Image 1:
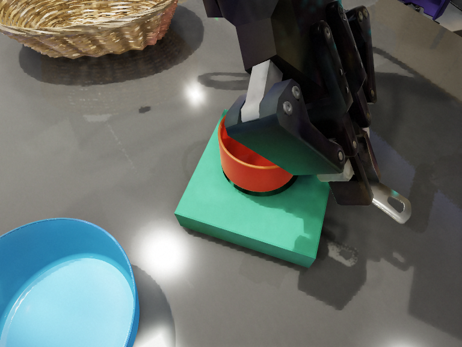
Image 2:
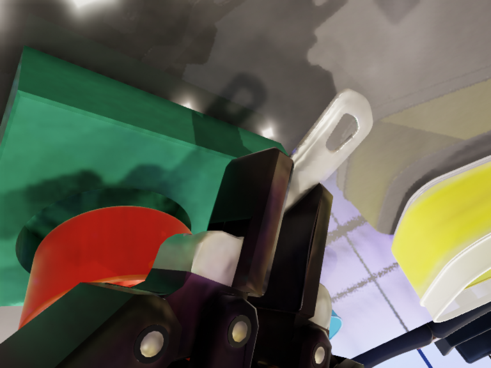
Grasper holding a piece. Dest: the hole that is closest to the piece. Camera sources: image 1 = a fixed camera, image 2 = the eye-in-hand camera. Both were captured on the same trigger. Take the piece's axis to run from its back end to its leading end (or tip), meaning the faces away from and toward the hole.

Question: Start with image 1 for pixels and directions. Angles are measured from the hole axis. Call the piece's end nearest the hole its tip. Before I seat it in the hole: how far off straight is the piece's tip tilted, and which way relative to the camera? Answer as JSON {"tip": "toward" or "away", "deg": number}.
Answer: {"tip": "toward", "deg": 4}
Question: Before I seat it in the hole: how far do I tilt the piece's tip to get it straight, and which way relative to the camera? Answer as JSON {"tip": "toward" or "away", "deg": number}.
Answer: {"tip": "away", "deg": 4}
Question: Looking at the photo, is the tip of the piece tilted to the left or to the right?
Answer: To the left.
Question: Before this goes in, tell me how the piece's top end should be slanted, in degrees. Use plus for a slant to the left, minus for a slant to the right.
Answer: +3°
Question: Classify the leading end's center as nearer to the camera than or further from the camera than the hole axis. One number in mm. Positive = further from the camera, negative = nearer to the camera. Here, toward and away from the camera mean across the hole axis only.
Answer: -3.4
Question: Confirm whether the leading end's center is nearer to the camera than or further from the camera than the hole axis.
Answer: Nearer
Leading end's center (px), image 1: (257, 161)
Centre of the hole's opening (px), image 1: (260, 160)
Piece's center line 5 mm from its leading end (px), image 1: (258, 157)
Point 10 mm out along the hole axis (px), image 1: (261, 153)
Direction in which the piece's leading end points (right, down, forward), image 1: [-0.02, 0.58, 0.81]
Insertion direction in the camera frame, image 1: [0.05, 0.52, 0.85]
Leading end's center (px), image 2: (121, 255)
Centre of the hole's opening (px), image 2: (112, 244)
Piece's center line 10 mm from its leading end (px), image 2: (122, 275)
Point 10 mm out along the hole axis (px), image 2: (114, 265)
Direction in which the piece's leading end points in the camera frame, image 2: [-0.29, -0.66, 0.70]
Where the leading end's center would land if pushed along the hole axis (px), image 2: (120, 247)
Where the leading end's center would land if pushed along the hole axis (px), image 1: (257, 163)
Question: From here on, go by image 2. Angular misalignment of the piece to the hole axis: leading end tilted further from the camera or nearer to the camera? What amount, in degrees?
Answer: Further, 4°
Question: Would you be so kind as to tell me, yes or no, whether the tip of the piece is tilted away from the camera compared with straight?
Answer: Yes
